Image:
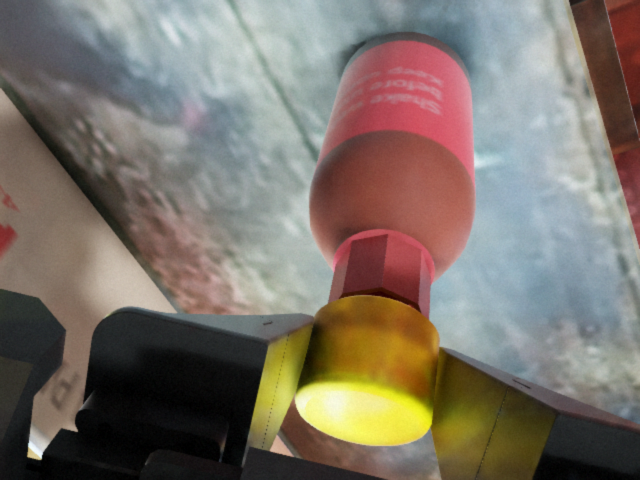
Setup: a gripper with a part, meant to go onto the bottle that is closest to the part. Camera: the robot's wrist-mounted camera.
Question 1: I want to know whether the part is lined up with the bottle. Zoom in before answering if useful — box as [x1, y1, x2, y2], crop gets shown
[220, 230, 450, 460]
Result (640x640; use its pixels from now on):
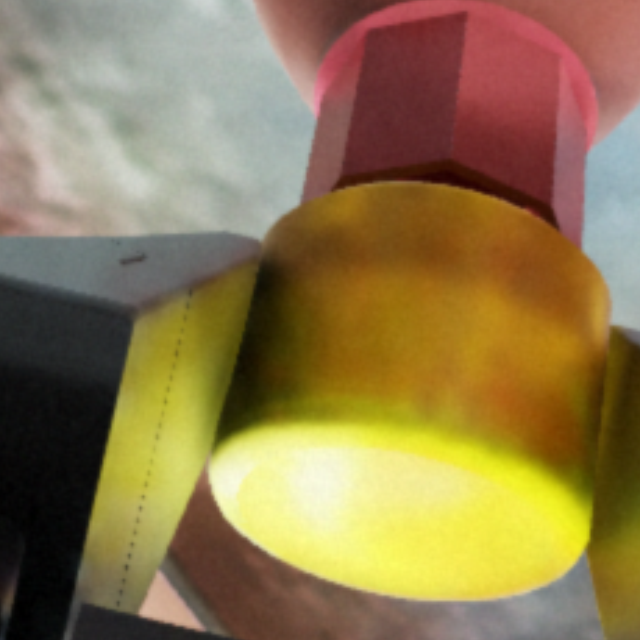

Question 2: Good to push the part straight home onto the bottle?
Not yet. Tilt the part's tail end 2° right and 12° closer to the camera, pivoting on its leading end. Move the part 4 mm farther from the camera. Then slide it straight on.

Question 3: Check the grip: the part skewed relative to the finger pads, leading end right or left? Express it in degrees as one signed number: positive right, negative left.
0

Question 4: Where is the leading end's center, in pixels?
(435, 273)

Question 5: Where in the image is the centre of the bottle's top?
(435, 265)

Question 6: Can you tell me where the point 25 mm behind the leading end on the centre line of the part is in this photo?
(395, 511)

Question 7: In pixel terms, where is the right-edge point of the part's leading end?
(607, 302)

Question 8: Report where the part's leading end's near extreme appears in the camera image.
(445, 175)

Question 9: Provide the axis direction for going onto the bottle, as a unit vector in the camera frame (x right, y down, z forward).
[0.15, -0.62, 0.77]

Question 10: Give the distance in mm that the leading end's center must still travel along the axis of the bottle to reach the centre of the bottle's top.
5 mm

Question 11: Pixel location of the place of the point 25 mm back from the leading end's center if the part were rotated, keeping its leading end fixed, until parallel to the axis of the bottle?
(409, 479)

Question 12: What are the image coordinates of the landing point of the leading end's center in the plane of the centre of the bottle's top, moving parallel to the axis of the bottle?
(439, 235)

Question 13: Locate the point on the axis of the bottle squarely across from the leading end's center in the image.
(430, 303)

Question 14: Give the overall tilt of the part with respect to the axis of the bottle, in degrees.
12°
